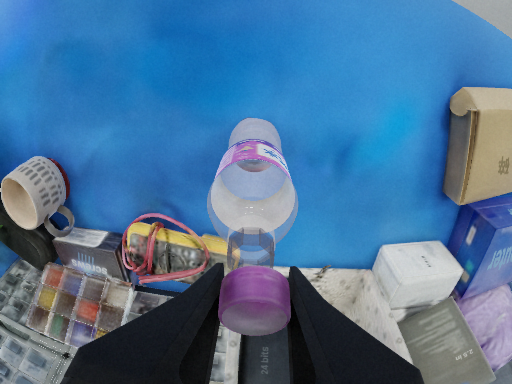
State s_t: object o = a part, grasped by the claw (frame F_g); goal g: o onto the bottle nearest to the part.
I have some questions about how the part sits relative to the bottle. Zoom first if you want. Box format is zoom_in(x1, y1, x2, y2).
zoom_in(190, 220, 320, 350)
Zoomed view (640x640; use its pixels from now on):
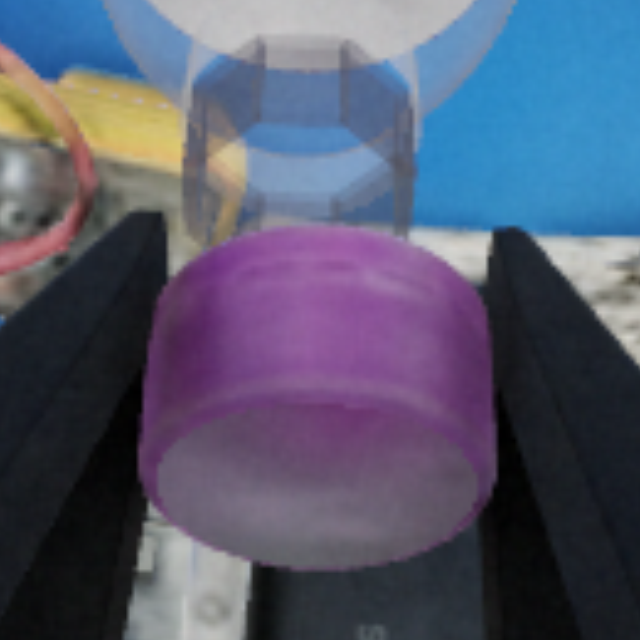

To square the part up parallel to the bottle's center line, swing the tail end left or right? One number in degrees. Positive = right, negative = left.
1

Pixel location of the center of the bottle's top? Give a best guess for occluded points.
(298, 204)

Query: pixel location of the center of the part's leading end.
(320, 336)

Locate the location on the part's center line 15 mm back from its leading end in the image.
(317, 474)

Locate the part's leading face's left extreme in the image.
(152, 329)

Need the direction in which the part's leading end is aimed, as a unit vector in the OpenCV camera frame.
[0.02, -0.50, 0.87]

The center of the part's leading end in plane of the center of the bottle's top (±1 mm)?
No

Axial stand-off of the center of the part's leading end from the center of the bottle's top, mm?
17.5 mm

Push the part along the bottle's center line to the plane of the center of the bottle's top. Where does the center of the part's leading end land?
(321, 207)
